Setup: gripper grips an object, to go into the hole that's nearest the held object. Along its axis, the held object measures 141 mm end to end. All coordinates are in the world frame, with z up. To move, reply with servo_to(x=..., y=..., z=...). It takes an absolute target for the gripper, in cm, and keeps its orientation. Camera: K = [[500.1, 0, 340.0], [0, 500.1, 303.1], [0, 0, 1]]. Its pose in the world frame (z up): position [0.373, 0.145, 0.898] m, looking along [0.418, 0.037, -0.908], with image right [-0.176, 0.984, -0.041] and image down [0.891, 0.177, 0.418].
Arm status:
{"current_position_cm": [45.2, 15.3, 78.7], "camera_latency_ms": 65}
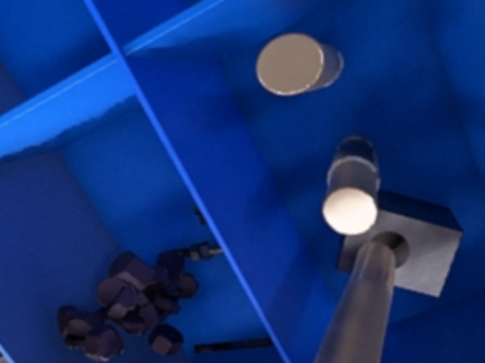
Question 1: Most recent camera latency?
65 ms
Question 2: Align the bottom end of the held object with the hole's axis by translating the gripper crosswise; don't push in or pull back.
servo_to(x=45.0, y=15.9, z=78.7)
